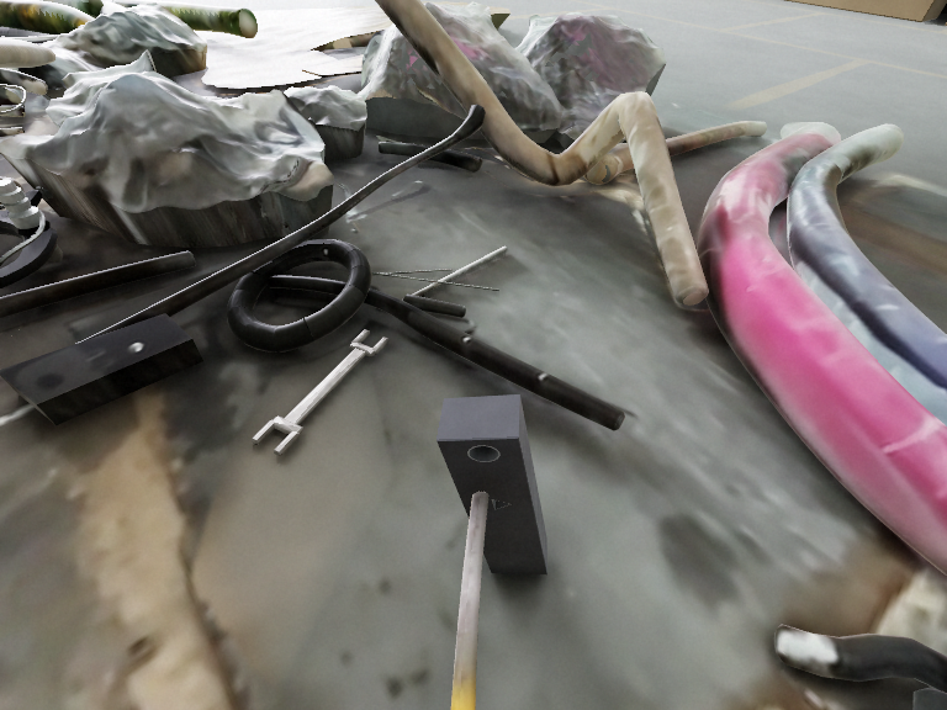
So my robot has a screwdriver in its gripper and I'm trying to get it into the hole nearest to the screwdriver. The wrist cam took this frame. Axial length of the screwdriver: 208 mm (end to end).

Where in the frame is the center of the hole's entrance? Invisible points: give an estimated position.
(483, 453)
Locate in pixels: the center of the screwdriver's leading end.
(480, 492)
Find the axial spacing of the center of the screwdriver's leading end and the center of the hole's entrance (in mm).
7.5
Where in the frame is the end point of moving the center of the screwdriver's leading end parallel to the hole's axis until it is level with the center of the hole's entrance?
(482, 471)
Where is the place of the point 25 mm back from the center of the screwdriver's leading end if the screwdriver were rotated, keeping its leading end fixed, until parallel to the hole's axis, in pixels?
(472, 579)
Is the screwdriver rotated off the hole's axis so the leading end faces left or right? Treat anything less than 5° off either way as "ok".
ok
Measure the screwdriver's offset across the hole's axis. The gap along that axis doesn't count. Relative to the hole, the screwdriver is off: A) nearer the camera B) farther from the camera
B
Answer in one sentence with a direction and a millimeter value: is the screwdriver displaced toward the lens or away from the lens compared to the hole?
It is displaced 9.6 mm away from the lens.
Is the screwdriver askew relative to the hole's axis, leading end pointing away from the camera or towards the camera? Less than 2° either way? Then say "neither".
Towards
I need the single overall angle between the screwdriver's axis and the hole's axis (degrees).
2.6
